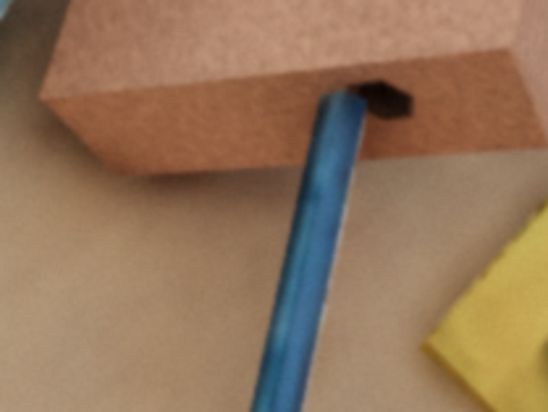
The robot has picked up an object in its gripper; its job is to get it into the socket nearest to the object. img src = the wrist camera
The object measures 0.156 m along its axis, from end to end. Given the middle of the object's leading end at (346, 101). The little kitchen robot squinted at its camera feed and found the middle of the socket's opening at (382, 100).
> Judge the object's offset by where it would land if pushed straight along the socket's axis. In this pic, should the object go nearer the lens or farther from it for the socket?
Nearer
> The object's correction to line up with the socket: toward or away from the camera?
Toward
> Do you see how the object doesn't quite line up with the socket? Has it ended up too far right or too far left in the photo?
It's ended up too far left.
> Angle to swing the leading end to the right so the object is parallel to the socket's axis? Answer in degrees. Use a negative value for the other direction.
1
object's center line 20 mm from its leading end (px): (318, 225)
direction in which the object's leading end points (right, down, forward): [0.20, -0.96, 0.20]
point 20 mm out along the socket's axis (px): (353, 221)
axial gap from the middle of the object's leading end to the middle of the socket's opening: 0 mm
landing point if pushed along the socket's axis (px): (346, 99)
